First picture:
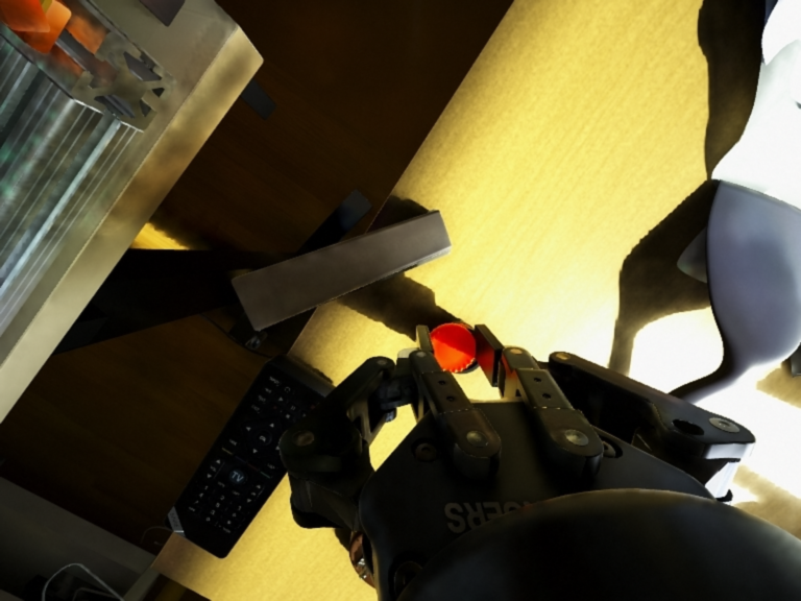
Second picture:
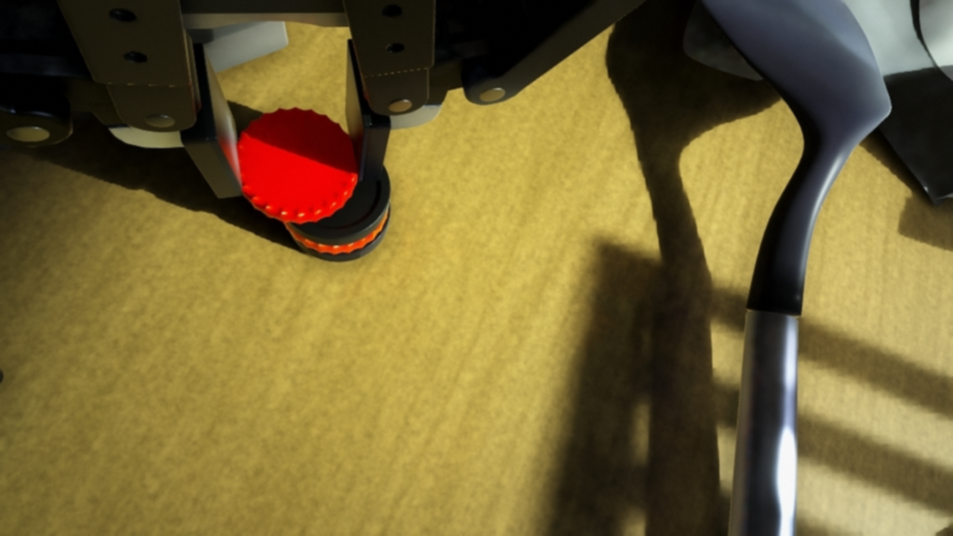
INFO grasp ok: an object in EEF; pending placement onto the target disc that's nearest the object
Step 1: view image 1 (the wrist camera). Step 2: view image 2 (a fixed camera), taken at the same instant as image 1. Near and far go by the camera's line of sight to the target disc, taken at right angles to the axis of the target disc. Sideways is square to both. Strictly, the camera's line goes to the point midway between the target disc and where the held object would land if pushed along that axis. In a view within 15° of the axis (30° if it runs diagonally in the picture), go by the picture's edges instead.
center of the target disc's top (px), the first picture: [462, 351]
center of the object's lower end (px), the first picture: [449, 346]
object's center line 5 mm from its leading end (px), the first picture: [450, 349]
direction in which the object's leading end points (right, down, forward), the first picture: [-0.01, -0.21, 0.98]
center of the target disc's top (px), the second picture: [333, 185]
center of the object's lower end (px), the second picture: [298, 170]
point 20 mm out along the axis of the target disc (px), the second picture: [329, 150]
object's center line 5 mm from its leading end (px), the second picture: [297, 162]
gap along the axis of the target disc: 3 mm
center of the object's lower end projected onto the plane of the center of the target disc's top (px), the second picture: [299, 174]
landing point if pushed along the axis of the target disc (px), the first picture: [448, 345]
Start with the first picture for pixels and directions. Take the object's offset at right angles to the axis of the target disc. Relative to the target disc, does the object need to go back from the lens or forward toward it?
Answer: Back from the lens, 8 mm.
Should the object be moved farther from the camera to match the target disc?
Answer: Yes
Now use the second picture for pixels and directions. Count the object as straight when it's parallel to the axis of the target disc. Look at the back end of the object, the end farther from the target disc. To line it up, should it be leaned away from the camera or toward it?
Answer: Away
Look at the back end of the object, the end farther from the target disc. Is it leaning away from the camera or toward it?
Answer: Toward it
